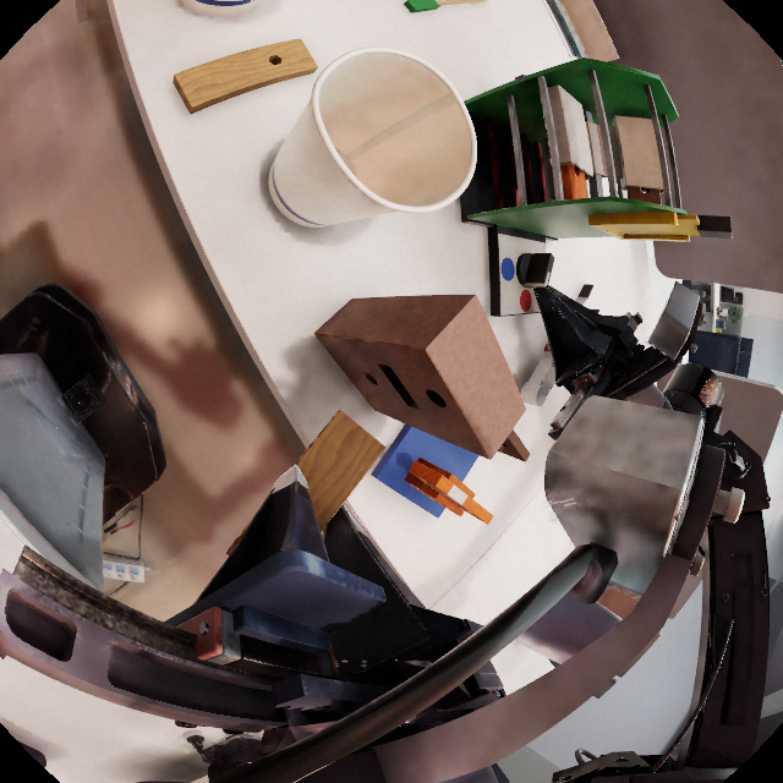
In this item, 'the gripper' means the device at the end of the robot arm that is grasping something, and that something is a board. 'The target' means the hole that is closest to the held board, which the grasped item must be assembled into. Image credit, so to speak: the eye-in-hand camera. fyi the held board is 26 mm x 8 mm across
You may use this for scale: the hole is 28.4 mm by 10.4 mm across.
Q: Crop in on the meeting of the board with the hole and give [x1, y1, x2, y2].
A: [250, 350, 440, 540]
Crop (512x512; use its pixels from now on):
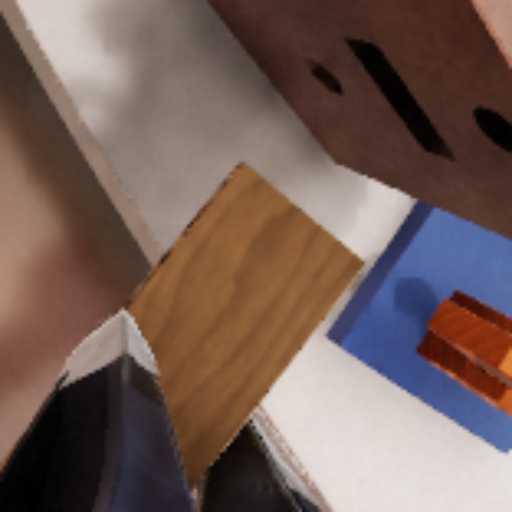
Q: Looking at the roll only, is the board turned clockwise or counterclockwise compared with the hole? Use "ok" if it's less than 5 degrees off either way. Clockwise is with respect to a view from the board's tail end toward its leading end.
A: Counterclockwise
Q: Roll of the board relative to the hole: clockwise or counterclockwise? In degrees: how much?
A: Counterclockwise, 27 degrees
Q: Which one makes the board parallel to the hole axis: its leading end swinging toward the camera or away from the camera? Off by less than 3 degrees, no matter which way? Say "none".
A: none
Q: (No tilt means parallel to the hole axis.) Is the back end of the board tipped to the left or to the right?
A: right
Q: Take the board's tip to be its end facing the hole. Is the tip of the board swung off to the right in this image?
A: No.
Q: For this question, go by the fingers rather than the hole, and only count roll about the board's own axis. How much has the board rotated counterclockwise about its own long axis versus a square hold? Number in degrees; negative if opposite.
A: +27
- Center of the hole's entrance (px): [401, 100]
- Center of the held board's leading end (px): [301, 213]
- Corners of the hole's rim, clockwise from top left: [341, 36], [377, 44], [459, 163], [423, 149]
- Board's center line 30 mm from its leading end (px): [187, 359]
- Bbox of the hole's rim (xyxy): [341, 36, 459, 163]
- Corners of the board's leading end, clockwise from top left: [236, 164], [243, 159], [368, 263], [355, 262]
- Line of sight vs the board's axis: 81 degrees
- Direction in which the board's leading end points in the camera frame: [0.59, -0.75, 0.29]
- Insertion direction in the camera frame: [0.65, -0.70, 0.30]
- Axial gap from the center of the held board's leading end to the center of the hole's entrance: 25.7 mm
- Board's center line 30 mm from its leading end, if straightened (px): [176, 350]
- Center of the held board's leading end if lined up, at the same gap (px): [300, 212]
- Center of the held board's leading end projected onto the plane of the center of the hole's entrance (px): [401, 102]
